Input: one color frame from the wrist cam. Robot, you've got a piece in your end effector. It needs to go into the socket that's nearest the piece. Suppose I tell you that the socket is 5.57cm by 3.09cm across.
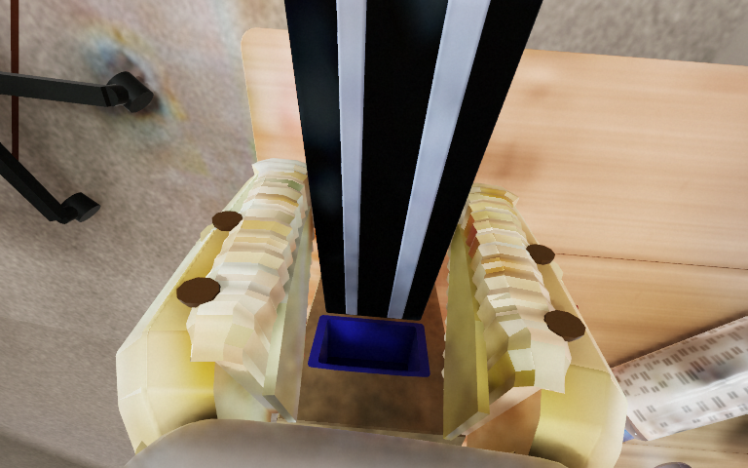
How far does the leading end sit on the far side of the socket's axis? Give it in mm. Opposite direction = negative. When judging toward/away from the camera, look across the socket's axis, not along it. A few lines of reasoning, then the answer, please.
Leading end at (374, 295), socket at (370, 343)
Gap along the axis ≈ 19.0 mm
Pushed straight in, it lands at (372, 316)
Its miss has a component of 26.7 px away from the camera
Scale that way ≈ 1.32 px/mm
Offset = 26.7 / 1.32 = 20.2 mm
Answer: +20.2
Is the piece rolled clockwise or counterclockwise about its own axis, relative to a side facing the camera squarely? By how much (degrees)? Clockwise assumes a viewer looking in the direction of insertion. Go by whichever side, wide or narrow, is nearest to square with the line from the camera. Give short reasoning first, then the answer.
Across its leading end, its midline runs from (329, 291) to (419, 299)
Square to the camera, that would run from (330, 289) to (419, 300)
So it's rolled about 2° counterclockwise
Answer: 2° counterclockwise
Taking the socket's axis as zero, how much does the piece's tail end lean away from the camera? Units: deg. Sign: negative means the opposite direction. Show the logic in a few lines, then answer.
If it were straight, the piece would be seen about 46° from end-on
It's seen about 31° from end-on
Its tail end leans 46 - 31 = 15° toward the camera, so its leading end points away from the camera
Answer: -15
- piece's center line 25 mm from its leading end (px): (377, 271)
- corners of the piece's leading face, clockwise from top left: (333, 271), (418, 278), (420, 322), (325, 313)
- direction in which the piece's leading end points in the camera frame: [-0.06, 0.67, 0.74]
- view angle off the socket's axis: 37°
